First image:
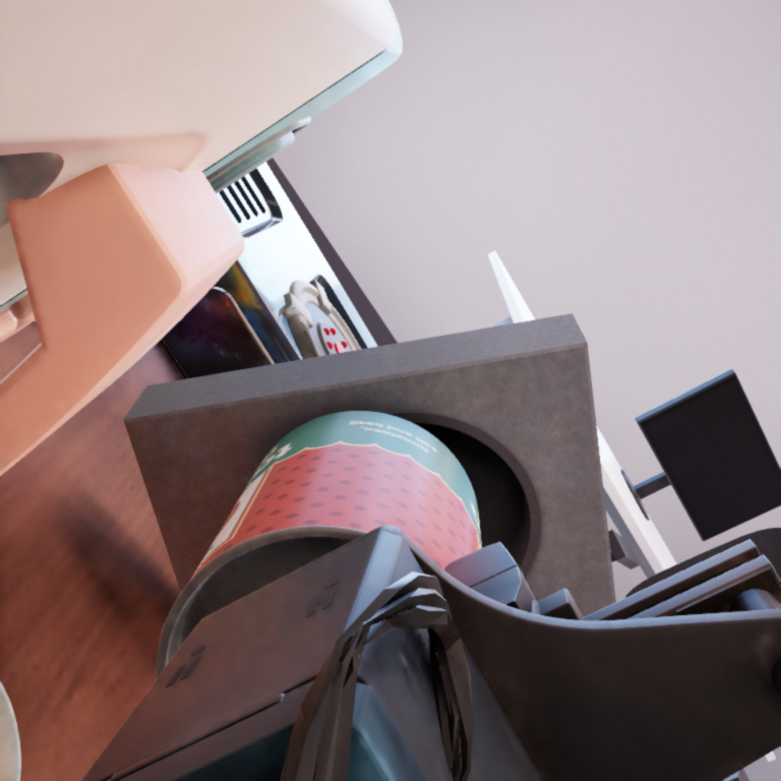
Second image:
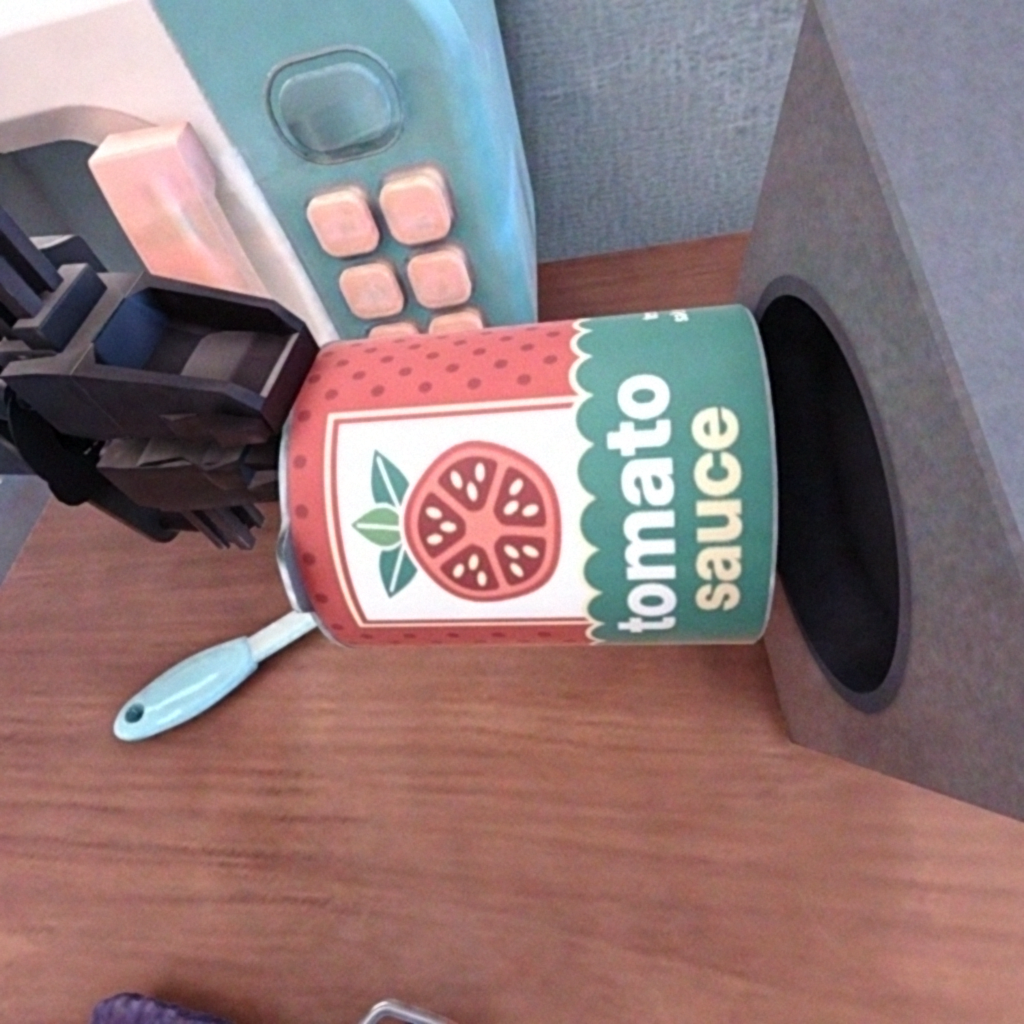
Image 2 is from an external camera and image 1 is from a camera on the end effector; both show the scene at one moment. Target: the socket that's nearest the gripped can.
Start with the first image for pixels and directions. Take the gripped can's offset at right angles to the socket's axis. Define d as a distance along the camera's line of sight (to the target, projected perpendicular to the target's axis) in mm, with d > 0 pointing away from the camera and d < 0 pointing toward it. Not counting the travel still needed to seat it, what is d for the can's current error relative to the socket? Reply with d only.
-5.8
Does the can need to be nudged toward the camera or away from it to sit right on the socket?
Away from it
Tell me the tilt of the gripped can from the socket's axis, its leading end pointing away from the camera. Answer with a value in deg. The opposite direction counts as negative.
8
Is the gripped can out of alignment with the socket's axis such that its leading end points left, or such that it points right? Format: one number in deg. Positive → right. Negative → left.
2
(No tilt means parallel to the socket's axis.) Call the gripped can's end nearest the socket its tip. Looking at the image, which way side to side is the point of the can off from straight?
Right
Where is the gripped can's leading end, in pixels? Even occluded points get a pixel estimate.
[361, 522]
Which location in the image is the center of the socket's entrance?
[412, 529]
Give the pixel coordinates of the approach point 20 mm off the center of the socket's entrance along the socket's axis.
[411, 569]
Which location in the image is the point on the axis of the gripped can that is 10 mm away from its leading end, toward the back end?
[358, 536]
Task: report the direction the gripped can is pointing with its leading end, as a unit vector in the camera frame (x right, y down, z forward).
[0.06, -0.25, 0.97]
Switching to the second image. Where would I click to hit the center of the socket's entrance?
[807, 494]
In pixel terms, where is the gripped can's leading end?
[744, 475]
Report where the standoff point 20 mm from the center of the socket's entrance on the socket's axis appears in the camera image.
[691, 515]
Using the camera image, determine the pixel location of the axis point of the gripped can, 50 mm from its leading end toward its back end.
[496, 488]
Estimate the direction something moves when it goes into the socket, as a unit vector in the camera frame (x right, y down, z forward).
[0.97, -0.19, -0.13]
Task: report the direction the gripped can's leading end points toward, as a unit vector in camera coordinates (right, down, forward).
[0.98, -0.04, -0.18]
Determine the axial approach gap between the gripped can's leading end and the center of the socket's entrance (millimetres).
6.9 mm
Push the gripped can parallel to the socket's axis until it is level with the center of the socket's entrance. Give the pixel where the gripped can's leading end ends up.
[779, 468]
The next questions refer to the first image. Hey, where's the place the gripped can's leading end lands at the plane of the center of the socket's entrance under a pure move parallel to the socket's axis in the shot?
[362, 509]
